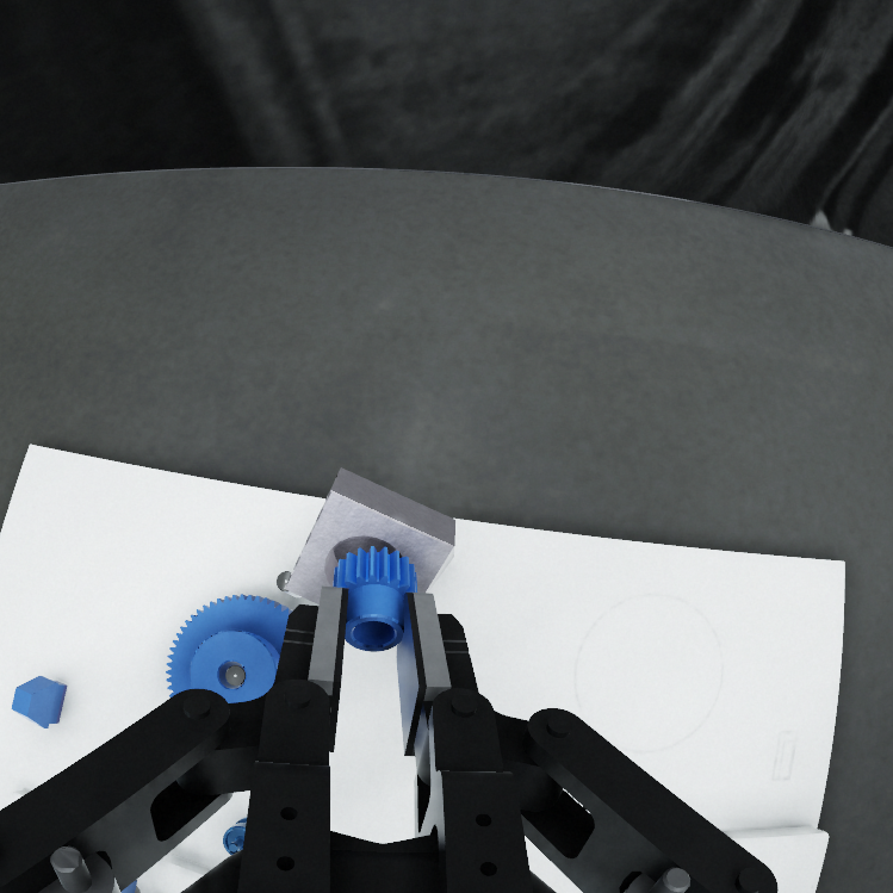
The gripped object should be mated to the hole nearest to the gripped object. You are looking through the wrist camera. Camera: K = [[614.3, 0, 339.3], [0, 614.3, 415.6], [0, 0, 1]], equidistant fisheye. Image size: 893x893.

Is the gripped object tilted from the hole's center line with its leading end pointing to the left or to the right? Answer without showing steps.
Left
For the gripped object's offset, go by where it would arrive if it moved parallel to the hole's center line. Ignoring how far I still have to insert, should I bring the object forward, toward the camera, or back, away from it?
I should bring it back.
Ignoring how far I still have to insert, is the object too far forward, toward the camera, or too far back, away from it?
It's too far forward.
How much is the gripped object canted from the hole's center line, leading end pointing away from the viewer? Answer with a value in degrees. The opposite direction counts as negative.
-12
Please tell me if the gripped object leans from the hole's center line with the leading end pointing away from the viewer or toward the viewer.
Toward
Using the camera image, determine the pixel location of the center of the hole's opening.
[365, 571]
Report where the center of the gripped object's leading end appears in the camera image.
[375, 575]
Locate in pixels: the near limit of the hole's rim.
[374, 537]
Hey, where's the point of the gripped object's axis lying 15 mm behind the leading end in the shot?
[374, 617]
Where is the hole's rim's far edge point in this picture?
[357, 604]
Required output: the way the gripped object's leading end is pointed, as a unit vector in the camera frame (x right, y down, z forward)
[0.05, -0.53, 0.84]
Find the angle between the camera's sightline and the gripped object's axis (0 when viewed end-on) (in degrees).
47
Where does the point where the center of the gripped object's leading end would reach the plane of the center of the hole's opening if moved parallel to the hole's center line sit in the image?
[377, 567]
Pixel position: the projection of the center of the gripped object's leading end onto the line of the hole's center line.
[363, 580]
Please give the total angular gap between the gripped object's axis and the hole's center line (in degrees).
15
